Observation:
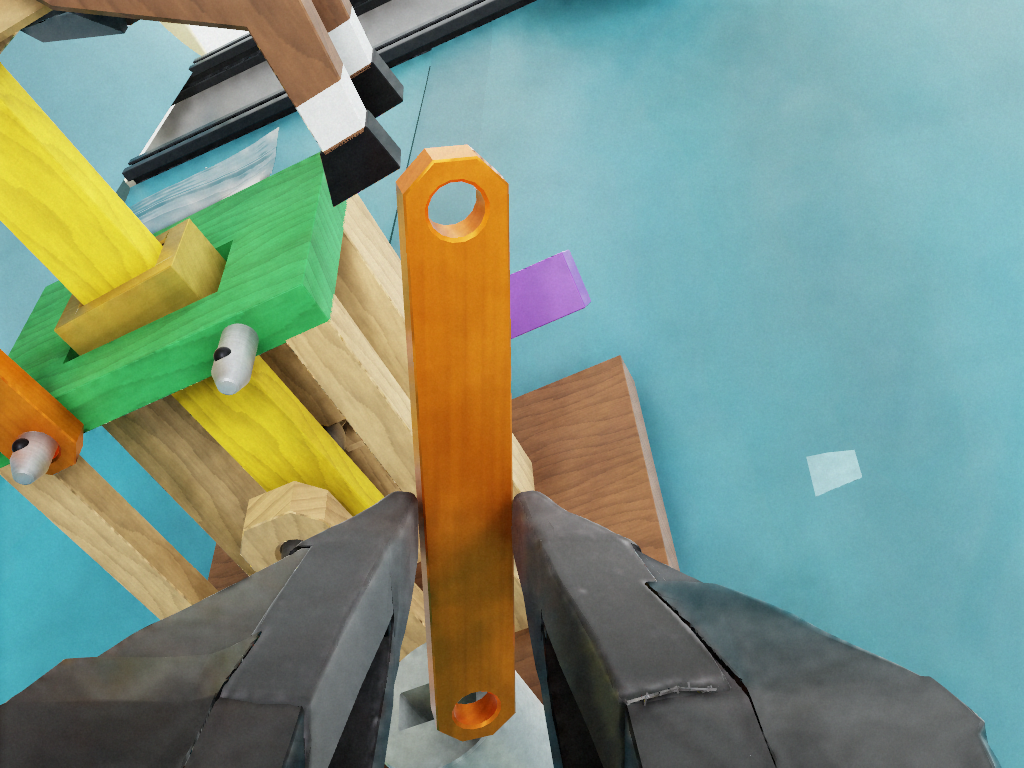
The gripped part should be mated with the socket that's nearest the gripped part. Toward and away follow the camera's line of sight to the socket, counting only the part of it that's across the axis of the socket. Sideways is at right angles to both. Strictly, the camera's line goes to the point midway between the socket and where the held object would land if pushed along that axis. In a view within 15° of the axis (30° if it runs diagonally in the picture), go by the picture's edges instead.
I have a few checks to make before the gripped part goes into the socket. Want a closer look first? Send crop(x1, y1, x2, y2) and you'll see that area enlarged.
crop(90, 238, 620, 768)
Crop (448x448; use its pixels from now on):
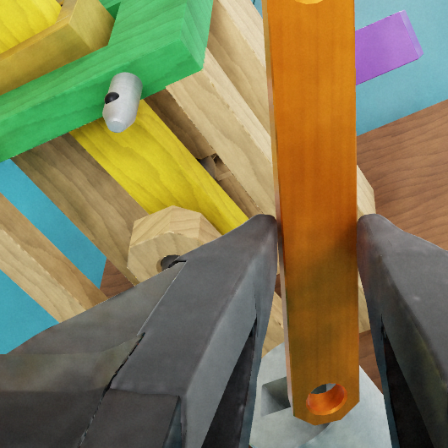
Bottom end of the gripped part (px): (324, 413)
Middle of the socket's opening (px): (293, 389)
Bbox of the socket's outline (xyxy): [260, 362, 326, 417]
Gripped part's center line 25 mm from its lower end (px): (320, 322)
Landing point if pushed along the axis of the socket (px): (332, 421)
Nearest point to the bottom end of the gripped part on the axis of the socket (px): (285, 381)
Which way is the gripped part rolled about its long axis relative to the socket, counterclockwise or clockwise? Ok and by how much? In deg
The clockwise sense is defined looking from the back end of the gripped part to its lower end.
15° counterclockwise
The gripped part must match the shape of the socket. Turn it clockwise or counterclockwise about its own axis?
Clockwise
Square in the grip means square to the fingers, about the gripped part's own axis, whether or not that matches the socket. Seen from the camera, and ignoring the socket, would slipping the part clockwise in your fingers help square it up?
Yes
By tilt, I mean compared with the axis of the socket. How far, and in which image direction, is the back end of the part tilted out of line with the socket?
26° to the right
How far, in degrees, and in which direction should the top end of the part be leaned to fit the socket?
26° to the left
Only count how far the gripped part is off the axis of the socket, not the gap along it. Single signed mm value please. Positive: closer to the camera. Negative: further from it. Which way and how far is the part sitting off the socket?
15
